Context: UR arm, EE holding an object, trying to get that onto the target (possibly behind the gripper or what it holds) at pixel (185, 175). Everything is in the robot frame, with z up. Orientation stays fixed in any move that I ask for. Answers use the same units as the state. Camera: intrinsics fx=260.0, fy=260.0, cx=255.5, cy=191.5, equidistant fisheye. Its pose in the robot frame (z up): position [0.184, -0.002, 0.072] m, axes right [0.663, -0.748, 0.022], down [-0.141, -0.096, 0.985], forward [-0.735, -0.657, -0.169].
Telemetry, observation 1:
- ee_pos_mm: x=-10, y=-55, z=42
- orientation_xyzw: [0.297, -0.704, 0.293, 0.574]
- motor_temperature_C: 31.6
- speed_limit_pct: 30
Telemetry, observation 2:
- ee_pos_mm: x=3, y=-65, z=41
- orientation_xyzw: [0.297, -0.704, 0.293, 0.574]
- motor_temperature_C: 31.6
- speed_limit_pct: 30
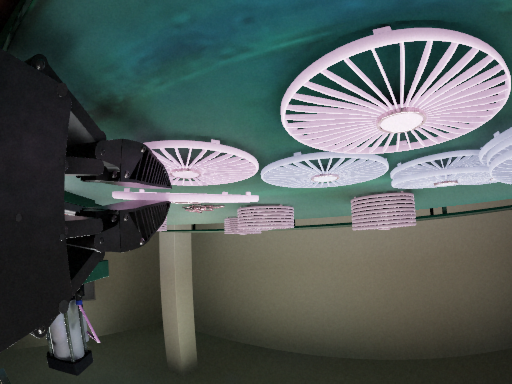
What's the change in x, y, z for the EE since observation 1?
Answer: x=13, y=-10, z=-1
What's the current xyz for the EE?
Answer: x=3, y=-65, z=41
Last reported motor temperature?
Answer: 31.6 C
